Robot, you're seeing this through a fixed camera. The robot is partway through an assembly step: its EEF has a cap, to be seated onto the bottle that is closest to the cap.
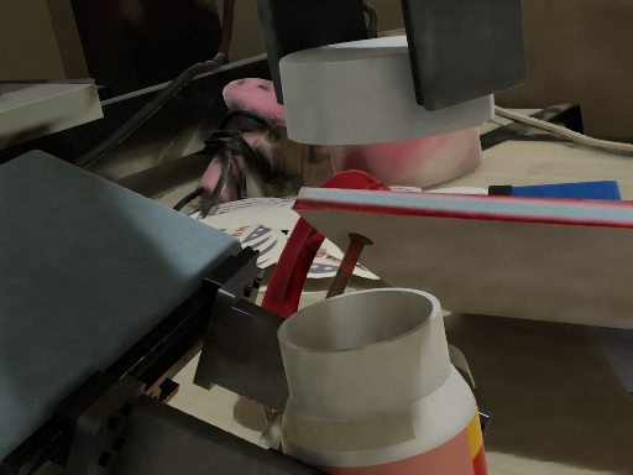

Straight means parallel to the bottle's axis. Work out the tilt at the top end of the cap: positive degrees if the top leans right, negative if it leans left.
+5.0°
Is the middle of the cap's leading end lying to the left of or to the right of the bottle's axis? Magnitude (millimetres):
right, 18.4 mm
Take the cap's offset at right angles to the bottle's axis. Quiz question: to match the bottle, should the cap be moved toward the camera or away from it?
Away from it
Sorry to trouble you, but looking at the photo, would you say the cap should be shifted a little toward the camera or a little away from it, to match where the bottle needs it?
away
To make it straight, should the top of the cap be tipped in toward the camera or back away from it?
It should be tipped 2.2 degrees in toward the camera.
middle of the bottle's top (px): (358, 317)
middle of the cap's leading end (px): (390, 124)
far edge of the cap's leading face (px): (384, 110)
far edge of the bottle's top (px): (355, 290)
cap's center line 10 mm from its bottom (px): (386, 85)
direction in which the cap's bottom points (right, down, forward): [0.11, 0.96, 0.24]
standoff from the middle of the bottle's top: 55.5 mm
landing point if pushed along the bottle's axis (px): (428, 326)
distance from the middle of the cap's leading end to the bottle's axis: 25.1 mm
